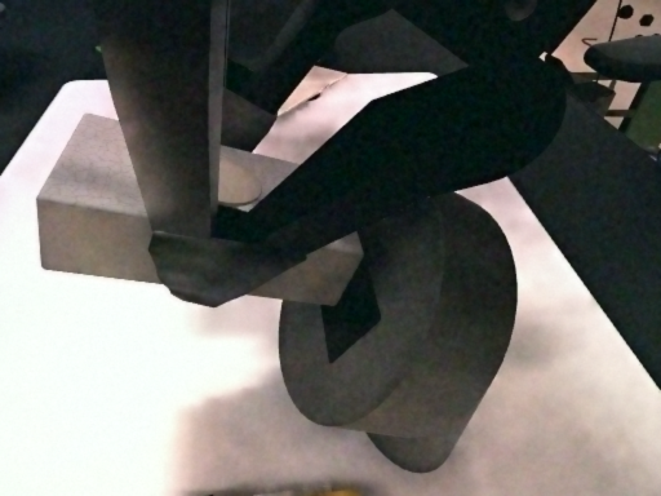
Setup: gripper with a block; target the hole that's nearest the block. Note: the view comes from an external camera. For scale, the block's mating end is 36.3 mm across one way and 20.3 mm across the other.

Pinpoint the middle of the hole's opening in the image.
(342,284)
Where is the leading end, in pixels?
(338,236)
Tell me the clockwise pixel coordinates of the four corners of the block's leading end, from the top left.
(341,172), (366,255), (336,308), (318,222)
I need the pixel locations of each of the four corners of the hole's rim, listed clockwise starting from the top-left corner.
(353,213), (381,319), (329,365), (313,259)
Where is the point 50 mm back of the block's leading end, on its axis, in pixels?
(153,201)
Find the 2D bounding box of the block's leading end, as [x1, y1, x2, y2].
[318, 172, 366, 308]
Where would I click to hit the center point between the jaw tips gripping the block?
(191,229)
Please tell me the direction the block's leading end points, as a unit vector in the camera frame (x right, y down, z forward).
[0.92, 0.16, 0.35]
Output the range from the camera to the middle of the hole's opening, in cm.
12.1 cm
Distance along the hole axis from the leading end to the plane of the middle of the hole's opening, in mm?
2.9 mm
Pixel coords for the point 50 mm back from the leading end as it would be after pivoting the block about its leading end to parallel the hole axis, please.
(164,165)
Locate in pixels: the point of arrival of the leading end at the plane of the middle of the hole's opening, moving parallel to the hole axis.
(346,239)
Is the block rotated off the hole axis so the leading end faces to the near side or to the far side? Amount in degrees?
Near side, 8°
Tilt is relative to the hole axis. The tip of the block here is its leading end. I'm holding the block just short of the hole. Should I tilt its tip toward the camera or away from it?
Away from the camera.
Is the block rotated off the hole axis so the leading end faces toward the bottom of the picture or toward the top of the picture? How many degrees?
Up, 10°
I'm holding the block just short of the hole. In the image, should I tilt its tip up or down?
Down
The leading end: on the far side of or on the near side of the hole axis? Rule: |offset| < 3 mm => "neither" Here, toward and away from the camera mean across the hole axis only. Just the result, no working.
Far side
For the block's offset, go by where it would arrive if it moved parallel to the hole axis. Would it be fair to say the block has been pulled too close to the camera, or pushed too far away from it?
pushed
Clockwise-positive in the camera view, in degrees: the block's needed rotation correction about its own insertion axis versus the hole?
2°
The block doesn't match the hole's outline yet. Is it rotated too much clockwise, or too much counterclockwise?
It's rotated too much counterclockwise.
